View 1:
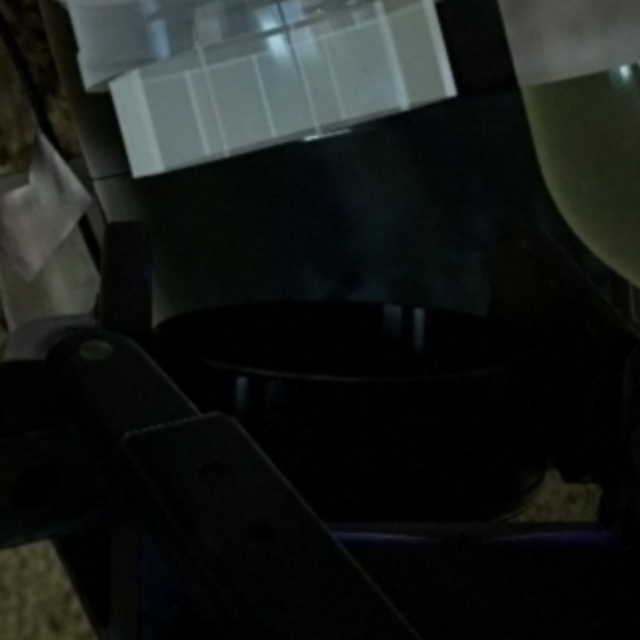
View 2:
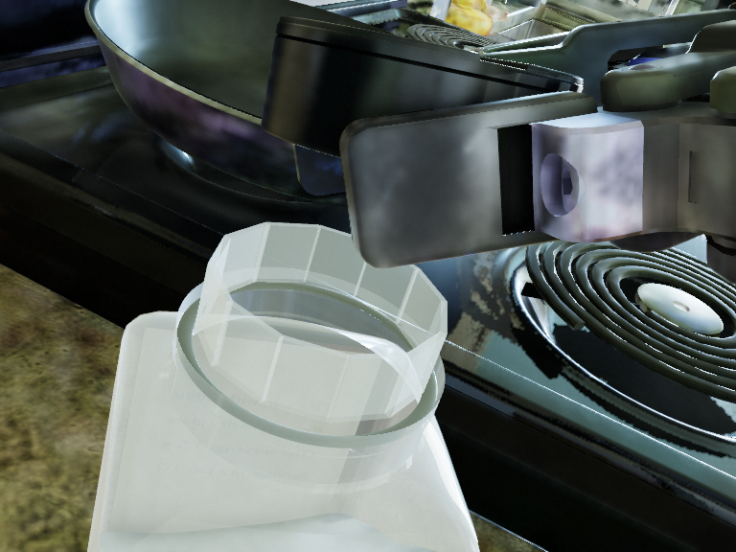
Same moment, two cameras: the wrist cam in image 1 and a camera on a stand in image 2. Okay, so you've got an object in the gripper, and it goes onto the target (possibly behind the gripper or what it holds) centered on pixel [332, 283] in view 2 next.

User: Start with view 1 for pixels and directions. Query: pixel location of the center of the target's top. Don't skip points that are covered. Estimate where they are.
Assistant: (293, 135)

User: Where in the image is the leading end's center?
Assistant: (340, 333)

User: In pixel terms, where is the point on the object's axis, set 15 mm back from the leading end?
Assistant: (340, 437)

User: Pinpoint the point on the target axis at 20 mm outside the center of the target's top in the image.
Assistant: (327, 265)

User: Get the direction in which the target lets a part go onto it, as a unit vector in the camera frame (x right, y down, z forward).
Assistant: [-0.25, -0.97, -0.02]

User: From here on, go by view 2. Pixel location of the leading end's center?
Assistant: (408, 155)

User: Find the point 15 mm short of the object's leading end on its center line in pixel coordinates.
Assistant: (426, 72)

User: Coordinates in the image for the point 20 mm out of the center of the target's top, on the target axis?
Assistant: (360, 193)

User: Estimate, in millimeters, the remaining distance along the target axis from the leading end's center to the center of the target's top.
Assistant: 28.7 mm

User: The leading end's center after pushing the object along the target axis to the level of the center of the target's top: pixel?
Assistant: (366, 284)

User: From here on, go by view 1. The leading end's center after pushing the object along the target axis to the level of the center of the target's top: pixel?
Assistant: (290, 138)

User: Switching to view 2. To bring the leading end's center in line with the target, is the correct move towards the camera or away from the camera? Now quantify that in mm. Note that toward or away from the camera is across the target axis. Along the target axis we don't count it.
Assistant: towards, 3.6 mm

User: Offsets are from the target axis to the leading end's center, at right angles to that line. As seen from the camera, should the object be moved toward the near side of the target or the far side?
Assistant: near

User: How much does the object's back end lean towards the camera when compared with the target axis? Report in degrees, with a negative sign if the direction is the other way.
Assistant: -13

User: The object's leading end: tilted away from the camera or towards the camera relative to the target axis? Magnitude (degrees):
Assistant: towards, 13°

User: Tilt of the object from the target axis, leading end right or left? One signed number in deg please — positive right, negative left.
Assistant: 6

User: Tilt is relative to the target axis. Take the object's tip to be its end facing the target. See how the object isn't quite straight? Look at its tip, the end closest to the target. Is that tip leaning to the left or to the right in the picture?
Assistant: Right

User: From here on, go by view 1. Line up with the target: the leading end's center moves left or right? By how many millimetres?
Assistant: right, 0.6 mm

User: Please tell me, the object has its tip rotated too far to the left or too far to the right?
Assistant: Too far to the right.

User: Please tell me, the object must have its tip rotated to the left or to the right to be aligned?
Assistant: To the left.
